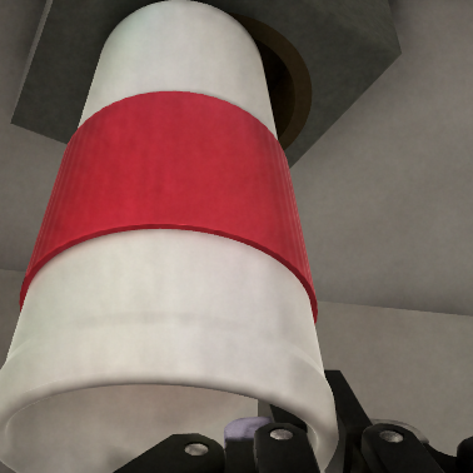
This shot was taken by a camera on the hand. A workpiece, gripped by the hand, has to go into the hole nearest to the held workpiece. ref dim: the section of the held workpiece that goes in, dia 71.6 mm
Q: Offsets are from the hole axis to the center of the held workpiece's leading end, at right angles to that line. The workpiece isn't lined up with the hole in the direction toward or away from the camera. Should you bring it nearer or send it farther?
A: Farther
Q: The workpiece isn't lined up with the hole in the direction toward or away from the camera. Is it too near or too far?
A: Too near
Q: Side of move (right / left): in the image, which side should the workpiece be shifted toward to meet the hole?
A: Right
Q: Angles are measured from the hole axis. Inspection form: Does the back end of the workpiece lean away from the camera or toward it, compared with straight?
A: The back end leans 4° toward the camera.
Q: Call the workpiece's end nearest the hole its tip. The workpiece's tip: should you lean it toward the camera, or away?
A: toward
